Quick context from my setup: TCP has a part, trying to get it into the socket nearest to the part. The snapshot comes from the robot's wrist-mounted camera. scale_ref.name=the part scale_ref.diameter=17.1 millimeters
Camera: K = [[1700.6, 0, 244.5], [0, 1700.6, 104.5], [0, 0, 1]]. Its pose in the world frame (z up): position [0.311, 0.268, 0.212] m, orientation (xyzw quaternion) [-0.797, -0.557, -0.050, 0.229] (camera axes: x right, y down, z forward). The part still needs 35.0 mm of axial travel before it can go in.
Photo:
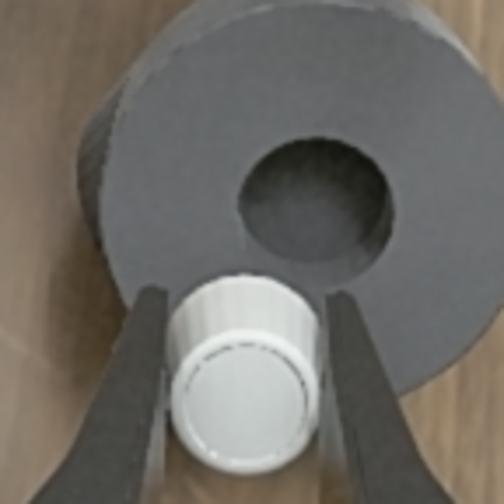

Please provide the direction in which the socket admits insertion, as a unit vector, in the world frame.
[-0.39, 0.46, -0.80]

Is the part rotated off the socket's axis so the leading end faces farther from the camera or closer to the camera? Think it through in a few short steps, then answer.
Leading end at (244, 353)
10 mm back along its center line: (244, 382)
If it were straight, that would be at (245, 390)
The difference has a component of 8.2 px closer to the camera
At about 9.39 px/mm, that's 8.2 / 9.39 = 0.9 mm
Its rear end leans asin(0.9 / 10) = 5° that way, so its leading end points farther from the camera
Answer: Farther

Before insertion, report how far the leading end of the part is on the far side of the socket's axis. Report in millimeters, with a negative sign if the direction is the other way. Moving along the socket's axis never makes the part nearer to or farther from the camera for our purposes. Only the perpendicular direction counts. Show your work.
Leading end at (244, 353), socket at (315, 214)
Gap along the axis ≈ 35.0 mm
Pushed straight in, it lands at (239, 249)
Its miss has a component of 26.5 px farther from the camera
Scale that way ≈ 7.63 px/mm
Offset = 26.5 / 7.63 = 3.5 mm
Answer: 3.5

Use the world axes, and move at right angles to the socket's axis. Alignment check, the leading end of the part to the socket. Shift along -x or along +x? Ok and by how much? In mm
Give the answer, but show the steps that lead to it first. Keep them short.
Move right ≈ 9.9 mm, along [0.27, 0.89, 0.38]
Move farther from the camera ≈ -3.5 mm, along [0.88, -0.07, -0.47]
x: 9.9 × 0.27 + -3.5 × 0.88 = -0.4 mm
Answer: 0.4 mm -x

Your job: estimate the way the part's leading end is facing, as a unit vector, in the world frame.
[-0.31, 0.45, -0.84]

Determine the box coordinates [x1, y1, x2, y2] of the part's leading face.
[162, 273, 325, 431]

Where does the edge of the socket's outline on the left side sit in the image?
(236, 223)

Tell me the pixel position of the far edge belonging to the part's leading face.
(253, 431)

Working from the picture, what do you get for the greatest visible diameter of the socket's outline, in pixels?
159

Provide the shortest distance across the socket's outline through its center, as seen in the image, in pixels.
151

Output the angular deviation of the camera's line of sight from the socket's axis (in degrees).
17

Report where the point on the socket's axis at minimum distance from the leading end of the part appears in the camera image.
(334, 311)
